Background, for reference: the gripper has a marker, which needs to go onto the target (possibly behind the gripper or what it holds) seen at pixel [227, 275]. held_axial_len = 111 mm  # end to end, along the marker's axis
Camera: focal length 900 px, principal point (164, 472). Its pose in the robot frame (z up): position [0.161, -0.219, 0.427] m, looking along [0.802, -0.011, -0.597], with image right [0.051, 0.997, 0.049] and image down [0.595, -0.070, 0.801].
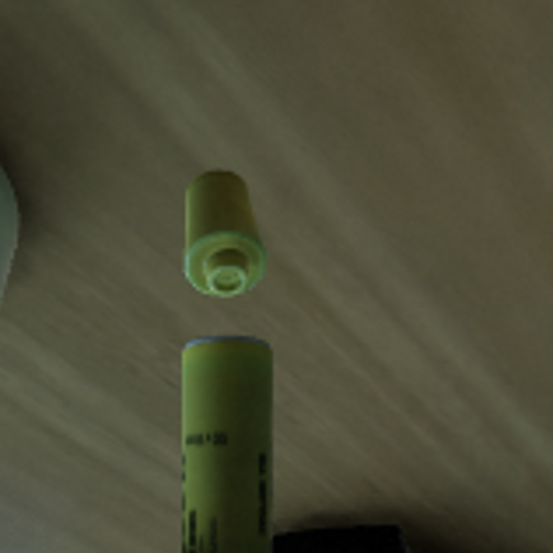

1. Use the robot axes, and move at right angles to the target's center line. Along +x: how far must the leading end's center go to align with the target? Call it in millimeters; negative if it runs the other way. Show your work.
Move right ≈ 2.0 mm, along [-0.10, 0.99, 0.00]
Move farther from the camera ≈ 3.2 mm, along [0.99, 0.10, 0.00]
x: 2.0 × -0.1 + 3.2 × 0.99 = 3.0 mm
=> +3.0
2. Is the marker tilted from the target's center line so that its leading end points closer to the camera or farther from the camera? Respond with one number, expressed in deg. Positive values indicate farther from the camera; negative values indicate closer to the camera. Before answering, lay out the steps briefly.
If it were straight, the marker would be seen about 46° from end-on
It's seen about 74° from end-on
Its back end leans 74 - 46 = 28° farther from the camera, so its leading end points closer to the camera
=> -28
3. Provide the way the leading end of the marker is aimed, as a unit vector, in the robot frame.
[-0.48, 0.08, -0.87]
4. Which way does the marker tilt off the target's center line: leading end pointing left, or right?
right
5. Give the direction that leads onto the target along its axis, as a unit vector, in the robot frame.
[0.00, 0.00, -1.00]
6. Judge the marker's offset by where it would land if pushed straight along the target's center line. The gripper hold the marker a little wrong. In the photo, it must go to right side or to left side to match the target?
Right side
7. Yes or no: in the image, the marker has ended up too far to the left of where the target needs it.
Yes
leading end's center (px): (227, 346)
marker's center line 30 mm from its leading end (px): (226, 494)
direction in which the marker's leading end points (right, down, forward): [0.01, -0.99, 0.13]
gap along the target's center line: 24.5 mm
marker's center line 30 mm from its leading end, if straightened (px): (242, 465)
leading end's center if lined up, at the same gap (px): (238, 356)
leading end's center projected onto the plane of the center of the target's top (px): (216, 265)
